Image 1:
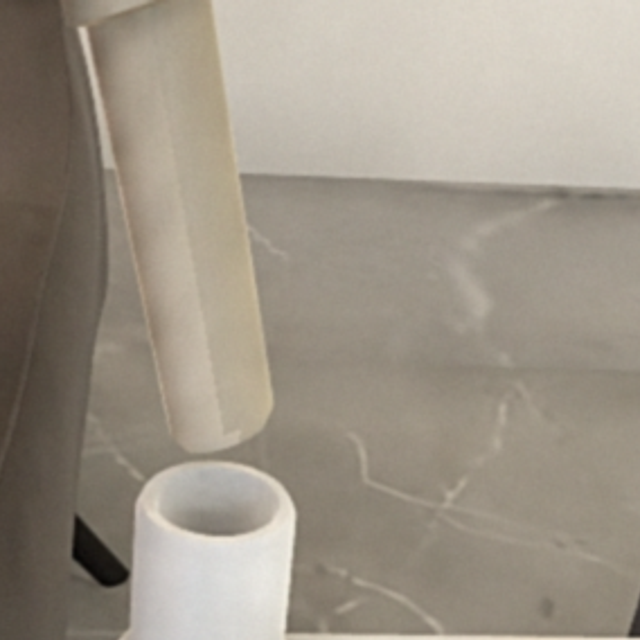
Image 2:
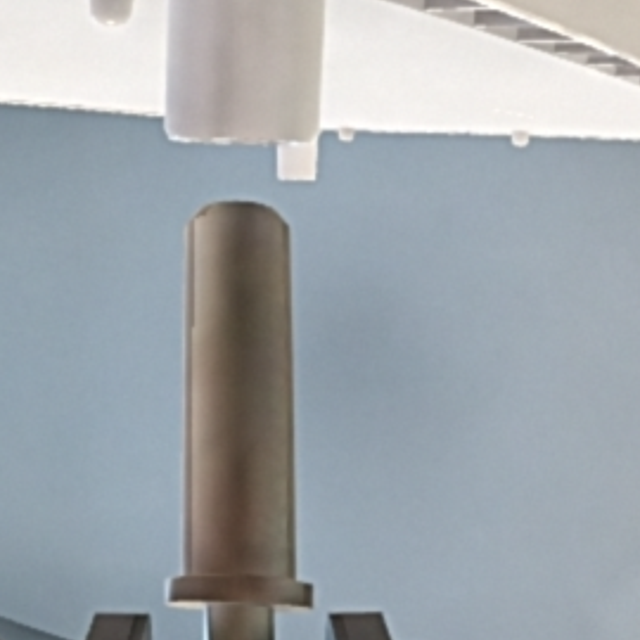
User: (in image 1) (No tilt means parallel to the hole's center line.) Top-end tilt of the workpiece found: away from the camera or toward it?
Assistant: The top end is tilted 10° away from the camera.
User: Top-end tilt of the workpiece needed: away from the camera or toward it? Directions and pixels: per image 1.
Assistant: The top end needs tilting 10° toward the camera.
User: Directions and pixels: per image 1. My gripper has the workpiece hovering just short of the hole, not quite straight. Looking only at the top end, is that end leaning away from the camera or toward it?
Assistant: Away from the camera.
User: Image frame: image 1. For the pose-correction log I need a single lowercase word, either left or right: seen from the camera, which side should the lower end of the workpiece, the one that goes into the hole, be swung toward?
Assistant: left
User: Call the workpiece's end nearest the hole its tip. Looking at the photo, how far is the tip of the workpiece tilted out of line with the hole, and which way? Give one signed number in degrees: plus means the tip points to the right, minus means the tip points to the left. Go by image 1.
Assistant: 16°
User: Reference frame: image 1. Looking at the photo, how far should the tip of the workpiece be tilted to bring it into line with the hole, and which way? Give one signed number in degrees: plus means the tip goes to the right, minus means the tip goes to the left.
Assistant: -16°
